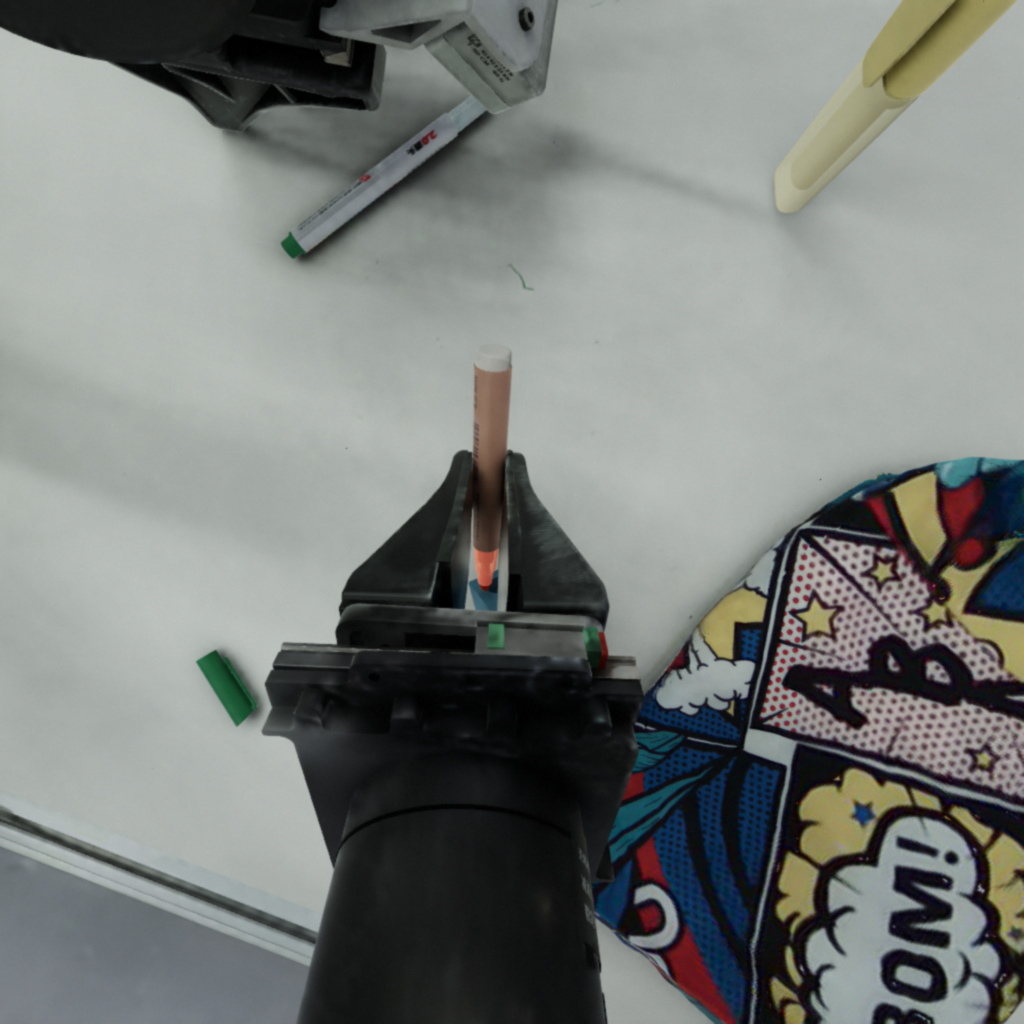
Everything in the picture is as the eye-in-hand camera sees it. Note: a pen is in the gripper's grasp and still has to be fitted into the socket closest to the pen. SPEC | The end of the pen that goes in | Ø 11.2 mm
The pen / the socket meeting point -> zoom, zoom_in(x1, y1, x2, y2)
zoom_in(430, 510, 550, 630)
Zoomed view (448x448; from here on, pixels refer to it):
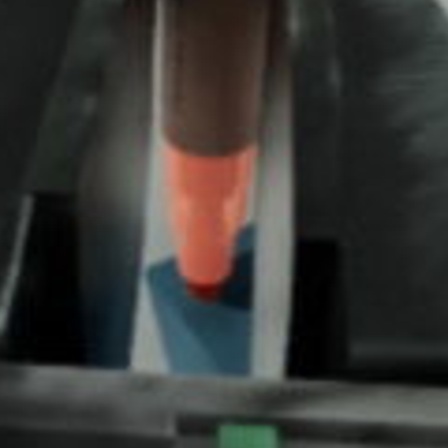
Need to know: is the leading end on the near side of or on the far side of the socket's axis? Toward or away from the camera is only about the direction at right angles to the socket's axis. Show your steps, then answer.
Leading end at (204, 300), socket at (259, 278)
Gap along the axis ≈ 0.6 mm
Pushed straight in, it lands at (206, 305)
Its miss has a component of 13.7 px to the near side
Scale that way ≈ 5.11 px/mm
Offset = 13.7 / 5.11 = 2.7 mm
Final answer: Near side
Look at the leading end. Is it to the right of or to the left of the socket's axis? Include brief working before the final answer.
Leading end at (204, 300), socket at (259, 278)
Gap along the axis ≈ 0.6 mm
Pushed straight in, it lands at (206, 305)
Its miss has a component of 58.6 px left
Scale that way ≈ 8.61 px/mm
Offset = 58.6 / 8.61 = 6.8 mm
Final answer: Left
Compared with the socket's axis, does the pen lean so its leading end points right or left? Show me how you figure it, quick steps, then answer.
Leading end at (204, 300)
30 mm back along its center line: (212, 101)
If it were straight, that would be at (151, 80)
The difference has a component of 55.5 px right
At about 9.38 px/mm, that's 55.5 / 9.38 = 5.9 mm
Its rear end leans asin(5.9 / 30) = 11° that way, so its leading end points left
Final answer: Left
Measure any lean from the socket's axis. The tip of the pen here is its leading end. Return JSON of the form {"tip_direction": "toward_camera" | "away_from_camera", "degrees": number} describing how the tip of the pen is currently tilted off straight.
{"tip_direction": "away_from_camera", "degrees": 11}
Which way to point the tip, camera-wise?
Toward the camera.
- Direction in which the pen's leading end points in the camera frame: [-0.06, 0.80, 0.60]
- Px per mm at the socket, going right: 8.5
